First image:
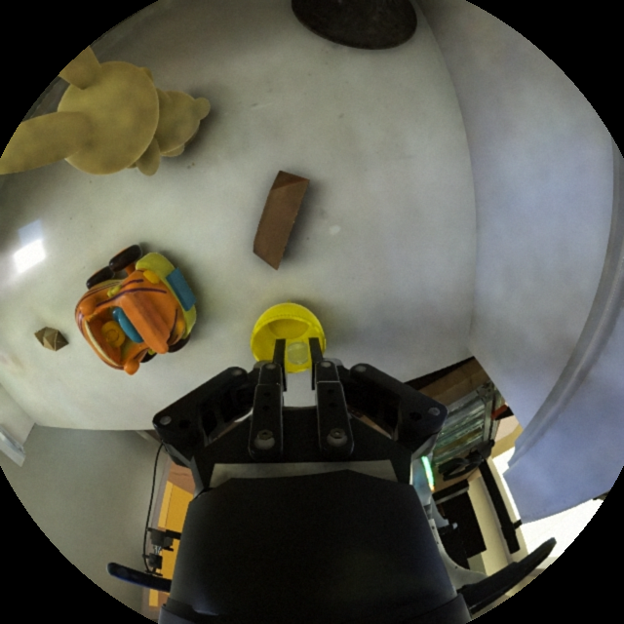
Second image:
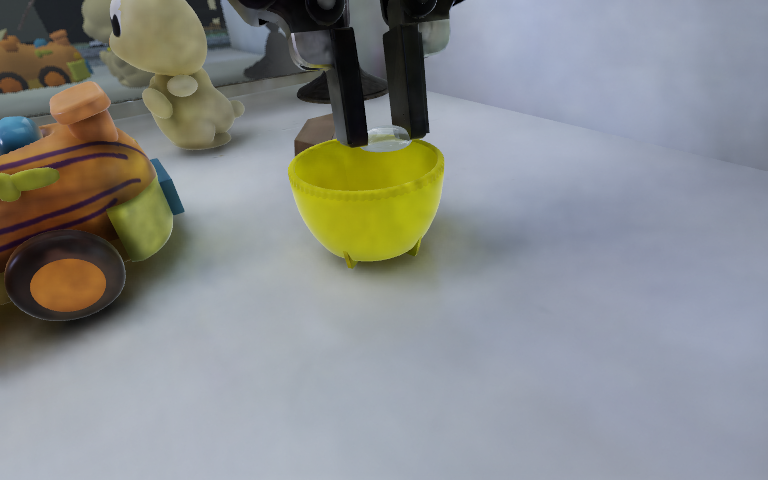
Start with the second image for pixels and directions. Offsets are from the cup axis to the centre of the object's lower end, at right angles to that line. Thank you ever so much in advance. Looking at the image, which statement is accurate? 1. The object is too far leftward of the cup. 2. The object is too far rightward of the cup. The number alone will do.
2
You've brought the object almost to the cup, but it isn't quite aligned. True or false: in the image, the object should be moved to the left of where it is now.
True
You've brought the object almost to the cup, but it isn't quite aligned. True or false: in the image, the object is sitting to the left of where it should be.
False
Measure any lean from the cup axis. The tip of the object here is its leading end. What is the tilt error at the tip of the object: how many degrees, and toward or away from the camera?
6° toward the camera
